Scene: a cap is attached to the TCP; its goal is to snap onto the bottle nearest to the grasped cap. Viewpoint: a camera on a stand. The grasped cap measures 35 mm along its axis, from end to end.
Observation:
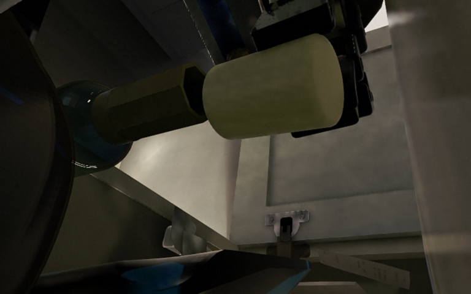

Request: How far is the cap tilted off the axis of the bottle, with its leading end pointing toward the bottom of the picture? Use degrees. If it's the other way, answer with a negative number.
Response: -3
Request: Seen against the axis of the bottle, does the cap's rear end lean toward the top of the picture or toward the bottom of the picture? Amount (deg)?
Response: 3° down
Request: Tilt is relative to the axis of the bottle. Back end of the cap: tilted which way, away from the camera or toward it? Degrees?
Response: Toward the camera, 11°
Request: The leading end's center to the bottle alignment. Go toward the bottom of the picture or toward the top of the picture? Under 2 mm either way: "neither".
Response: up
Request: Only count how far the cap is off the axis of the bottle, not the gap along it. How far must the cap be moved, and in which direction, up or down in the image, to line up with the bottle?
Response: 5.9 mm up
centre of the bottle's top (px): [199, 91]
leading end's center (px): [226, 103]
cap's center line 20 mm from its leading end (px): [281, 91]
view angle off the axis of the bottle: 61°
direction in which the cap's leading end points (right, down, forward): [-0.81, 0.09, 0.58]
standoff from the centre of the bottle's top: 8.2 mm
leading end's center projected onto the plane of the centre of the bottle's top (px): [204, 109]
